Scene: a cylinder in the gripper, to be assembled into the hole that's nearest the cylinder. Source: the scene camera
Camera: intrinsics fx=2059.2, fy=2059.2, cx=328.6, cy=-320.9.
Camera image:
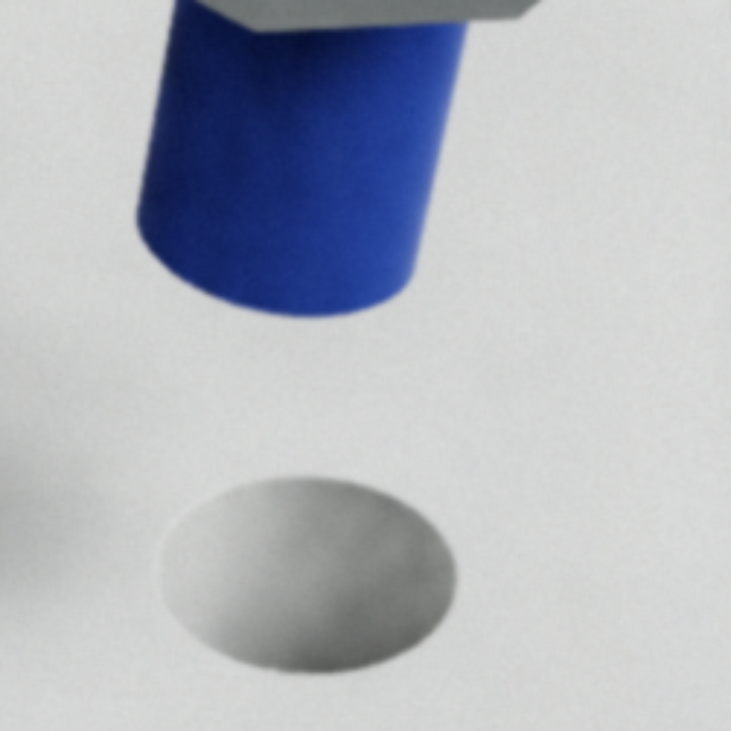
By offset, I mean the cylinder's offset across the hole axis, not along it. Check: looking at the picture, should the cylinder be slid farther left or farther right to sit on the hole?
Farther right

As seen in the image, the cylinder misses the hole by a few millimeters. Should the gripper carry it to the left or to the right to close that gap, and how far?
To the right, 3 mm

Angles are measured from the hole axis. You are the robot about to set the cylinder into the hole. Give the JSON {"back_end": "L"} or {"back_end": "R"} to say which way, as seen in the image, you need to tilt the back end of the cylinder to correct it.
{"back_end": "L"}

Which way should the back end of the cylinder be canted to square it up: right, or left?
It should be canted left.

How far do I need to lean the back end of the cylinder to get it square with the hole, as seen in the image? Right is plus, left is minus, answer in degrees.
-8°

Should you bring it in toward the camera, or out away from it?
In toward the camera

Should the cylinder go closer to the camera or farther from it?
Closer

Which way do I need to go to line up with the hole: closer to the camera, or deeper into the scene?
Closer to the camera.
